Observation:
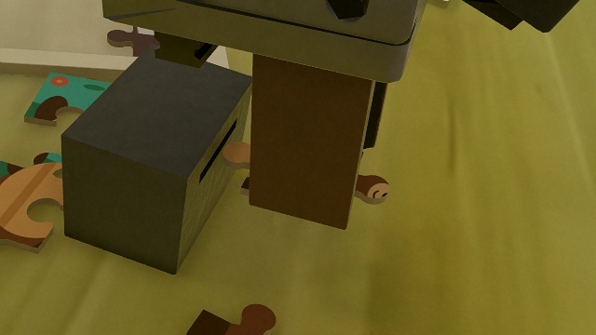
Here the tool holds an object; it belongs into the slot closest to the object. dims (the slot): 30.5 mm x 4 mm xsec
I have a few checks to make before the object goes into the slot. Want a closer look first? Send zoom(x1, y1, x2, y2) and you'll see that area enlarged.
zoom(140, 20, 430, 310)
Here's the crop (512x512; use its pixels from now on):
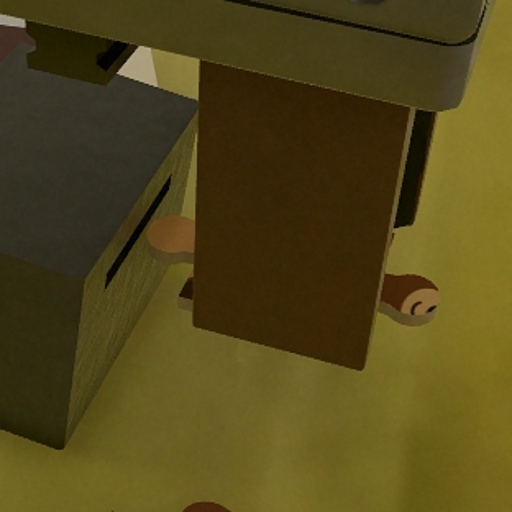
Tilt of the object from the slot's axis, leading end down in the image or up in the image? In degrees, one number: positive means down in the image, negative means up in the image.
+4
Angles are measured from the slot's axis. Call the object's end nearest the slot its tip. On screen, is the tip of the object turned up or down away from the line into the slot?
down
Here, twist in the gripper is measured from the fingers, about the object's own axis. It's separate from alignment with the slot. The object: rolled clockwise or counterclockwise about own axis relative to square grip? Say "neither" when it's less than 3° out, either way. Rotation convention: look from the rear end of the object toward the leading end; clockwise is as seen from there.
neither
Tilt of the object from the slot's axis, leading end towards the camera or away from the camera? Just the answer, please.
Away
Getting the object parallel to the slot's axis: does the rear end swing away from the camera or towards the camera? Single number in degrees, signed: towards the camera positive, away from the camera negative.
-4
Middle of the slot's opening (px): (139, 228)
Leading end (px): (148, 232)
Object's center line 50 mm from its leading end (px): (438, 306)
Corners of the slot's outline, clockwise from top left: (172, 172), (169, 189), (104, 292), (106, 273)
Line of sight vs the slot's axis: 78°
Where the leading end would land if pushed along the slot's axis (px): (140, 229)
